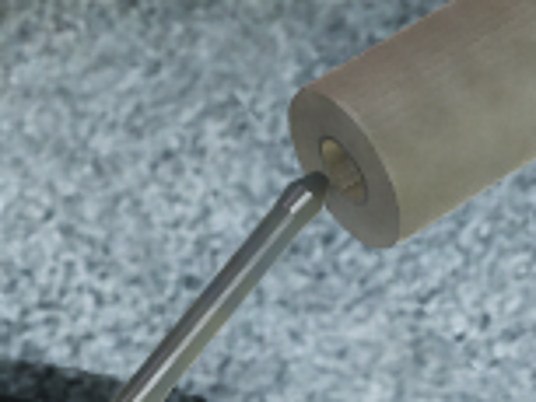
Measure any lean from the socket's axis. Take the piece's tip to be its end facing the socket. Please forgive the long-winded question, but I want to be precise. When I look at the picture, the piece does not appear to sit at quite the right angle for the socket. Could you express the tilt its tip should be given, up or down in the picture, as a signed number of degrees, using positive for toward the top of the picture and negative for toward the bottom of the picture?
-19°
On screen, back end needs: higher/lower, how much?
Higher, 19°
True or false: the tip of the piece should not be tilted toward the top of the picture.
True
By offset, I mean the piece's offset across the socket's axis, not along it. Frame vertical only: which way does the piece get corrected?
Toward the bottom
